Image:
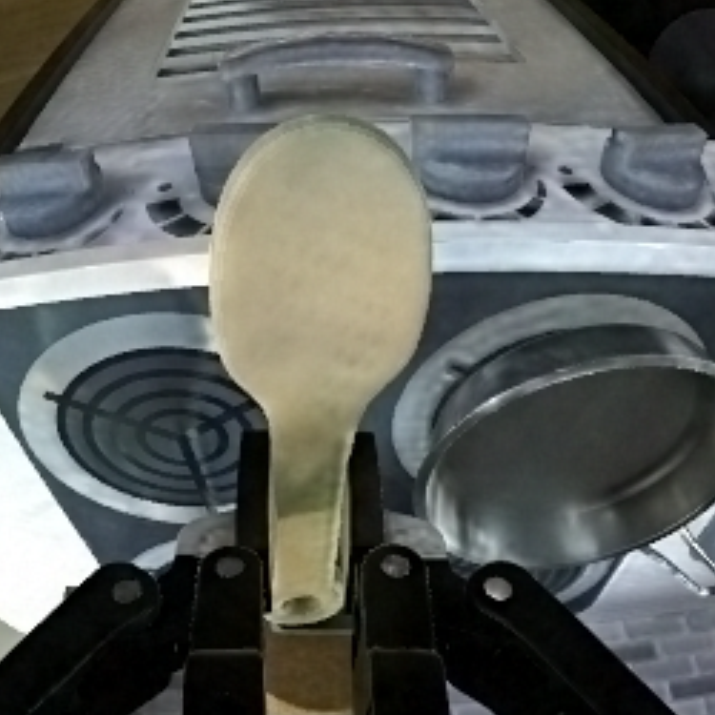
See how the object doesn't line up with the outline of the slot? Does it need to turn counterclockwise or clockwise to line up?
clockwise
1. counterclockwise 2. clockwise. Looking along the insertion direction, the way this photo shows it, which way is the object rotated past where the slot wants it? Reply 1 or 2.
1
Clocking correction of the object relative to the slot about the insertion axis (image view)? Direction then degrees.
CW 7.1 deg
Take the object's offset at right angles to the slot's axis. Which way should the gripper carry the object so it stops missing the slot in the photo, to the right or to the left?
It should carry it to the right.
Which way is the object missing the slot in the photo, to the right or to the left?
It's missing it to the left.
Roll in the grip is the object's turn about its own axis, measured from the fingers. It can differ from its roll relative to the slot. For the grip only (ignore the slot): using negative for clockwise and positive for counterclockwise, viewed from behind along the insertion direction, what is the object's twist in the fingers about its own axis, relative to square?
7.2°
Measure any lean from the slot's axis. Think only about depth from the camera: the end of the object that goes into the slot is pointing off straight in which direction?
Toward the camera
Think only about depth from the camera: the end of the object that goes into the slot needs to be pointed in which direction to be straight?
Away from the camera
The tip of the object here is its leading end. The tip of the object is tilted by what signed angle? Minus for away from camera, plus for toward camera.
+3.7°
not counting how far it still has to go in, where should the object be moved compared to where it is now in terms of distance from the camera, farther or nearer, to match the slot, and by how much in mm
farther, 2 mm
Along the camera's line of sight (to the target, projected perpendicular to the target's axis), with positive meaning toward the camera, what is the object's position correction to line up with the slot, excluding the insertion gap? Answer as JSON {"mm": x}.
{"mm": -2}
